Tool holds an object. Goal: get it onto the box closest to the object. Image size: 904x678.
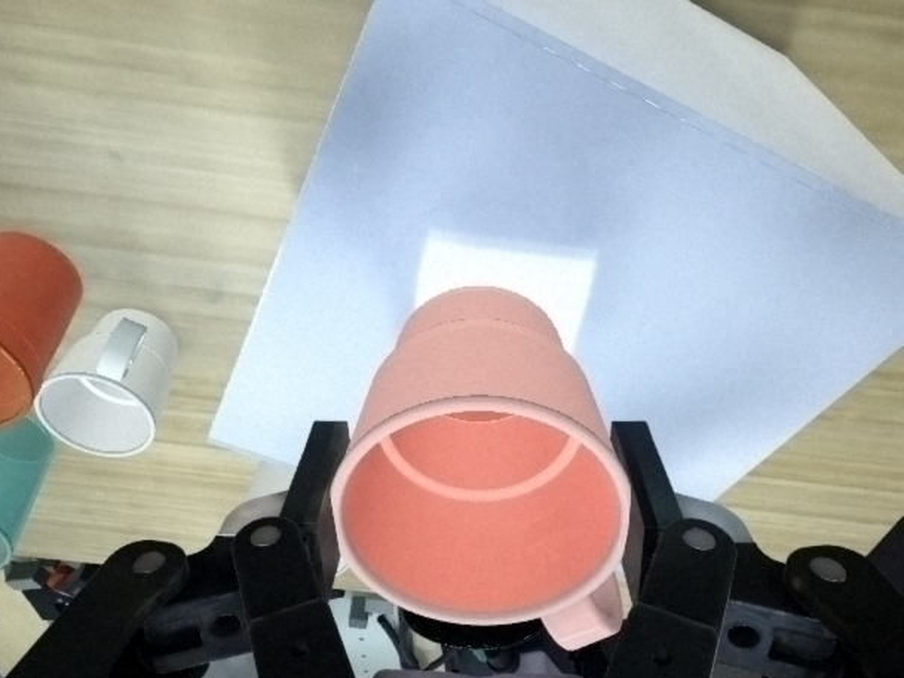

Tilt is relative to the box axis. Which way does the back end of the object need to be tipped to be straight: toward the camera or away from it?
The back end needs to be tipped away from the camera.
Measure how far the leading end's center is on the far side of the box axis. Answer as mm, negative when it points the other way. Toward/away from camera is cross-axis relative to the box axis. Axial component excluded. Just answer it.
-10
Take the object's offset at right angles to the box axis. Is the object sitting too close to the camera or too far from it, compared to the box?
Too close
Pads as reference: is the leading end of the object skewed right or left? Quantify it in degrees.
0°
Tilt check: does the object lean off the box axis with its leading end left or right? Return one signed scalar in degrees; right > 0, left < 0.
-1
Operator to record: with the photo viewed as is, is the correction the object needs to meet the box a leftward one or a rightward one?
Rightward
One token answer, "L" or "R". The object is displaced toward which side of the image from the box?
L
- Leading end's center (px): (478, 357)
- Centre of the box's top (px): (546, 368)
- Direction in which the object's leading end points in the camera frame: [0.06, -0.52, 0.85]
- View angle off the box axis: 42°
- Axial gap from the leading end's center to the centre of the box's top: 5 mm
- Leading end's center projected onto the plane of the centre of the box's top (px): (478, 345)
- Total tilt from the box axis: 10°
